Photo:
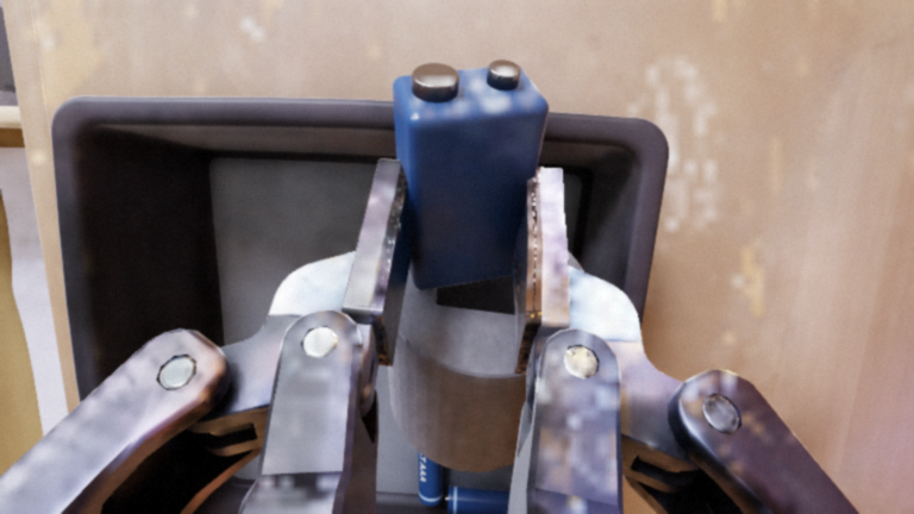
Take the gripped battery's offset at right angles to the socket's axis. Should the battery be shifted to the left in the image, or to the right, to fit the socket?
It should be shifted to the right.
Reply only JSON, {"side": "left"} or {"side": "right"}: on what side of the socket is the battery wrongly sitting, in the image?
{"side": "left"}
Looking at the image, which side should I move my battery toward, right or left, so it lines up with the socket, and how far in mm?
Right, 8.0 mm
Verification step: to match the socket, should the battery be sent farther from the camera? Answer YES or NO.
NO
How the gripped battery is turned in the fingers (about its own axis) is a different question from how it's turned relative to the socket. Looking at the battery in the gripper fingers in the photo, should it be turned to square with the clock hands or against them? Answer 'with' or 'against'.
with
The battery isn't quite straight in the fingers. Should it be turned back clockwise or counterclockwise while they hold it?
It should be turned back clockwise, 18 degrees.
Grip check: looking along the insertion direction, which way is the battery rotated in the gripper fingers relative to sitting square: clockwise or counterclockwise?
Counterclockwise
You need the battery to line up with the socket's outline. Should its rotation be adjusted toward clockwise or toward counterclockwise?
It should be adjusted toward clockwise.
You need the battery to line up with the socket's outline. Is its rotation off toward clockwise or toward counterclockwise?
It's off toward counterclockwise.
